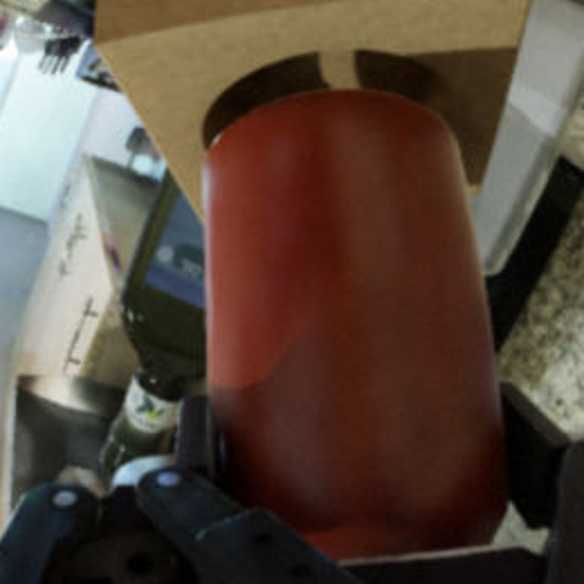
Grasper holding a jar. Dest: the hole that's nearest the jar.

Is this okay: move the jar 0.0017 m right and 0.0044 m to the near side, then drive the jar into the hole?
Yes. It's already straight, so go ahead.
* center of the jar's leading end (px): [330, 157]
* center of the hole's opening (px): [332, 131]
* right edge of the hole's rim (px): [459, 118]
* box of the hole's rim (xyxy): [201, 49, 460, 191]
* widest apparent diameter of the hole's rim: 259 px
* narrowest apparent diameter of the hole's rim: 140 px
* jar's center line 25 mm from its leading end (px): [339, 238]
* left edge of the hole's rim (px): [205, 149]
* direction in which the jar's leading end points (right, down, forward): [-0.02, -0.96, 0.29]
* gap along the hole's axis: 0.0057 m
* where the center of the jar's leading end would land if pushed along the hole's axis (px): [327, 140]
